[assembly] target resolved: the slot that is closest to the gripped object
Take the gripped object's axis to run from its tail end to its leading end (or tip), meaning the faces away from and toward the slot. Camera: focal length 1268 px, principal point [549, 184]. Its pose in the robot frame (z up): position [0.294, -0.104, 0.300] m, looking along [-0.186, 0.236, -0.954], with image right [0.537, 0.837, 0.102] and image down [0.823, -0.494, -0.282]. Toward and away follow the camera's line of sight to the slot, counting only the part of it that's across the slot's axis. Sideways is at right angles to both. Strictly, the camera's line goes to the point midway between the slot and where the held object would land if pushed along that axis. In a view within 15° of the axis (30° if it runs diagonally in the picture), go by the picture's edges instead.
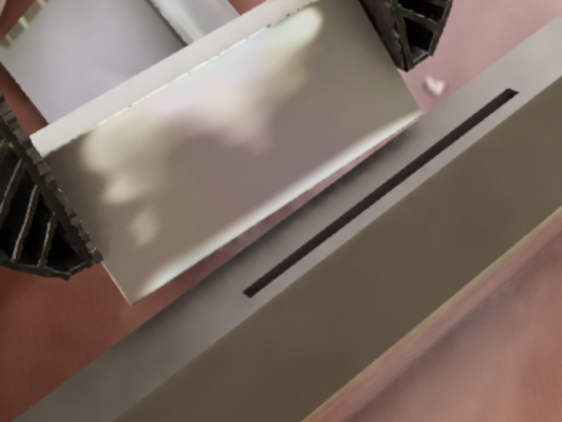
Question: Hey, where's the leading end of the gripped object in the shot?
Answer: [284, 204]
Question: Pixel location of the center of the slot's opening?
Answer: [386, 186]
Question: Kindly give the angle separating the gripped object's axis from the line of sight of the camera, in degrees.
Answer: 77 degrees
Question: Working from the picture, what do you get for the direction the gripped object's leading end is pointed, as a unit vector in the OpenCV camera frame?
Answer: [0.43, 0.85, 0.31]
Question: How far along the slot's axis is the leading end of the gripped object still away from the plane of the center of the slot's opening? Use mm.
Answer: 4.4 mm
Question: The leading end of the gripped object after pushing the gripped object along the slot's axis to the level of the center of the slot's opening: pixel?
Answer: [295, 224]
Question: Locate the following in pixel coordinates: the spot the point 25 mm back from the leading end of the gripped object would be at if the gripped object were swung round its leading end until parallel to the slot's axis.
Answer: [219, 82]
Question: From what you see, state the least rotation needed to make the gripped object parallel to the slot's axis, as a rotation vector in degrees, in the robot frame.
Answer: [-1, 21, -1]
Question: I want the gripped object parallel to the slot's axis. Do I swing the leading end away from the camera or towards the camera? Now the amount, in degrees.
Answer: Away, 21 degrees
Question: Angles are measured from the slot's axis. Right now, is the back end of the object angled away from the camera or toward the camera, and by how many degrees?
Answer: Away from the camera, 21 degrees
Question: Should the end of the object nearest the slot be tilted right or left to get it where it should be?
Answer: left
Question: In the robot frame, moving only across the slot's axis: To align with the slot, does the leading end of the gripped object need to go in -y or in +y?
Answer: +y
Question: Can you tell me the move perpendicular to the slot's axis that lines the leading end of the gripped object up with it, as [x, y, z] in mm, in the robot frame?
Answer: [2.7, 15.7, 2.3]
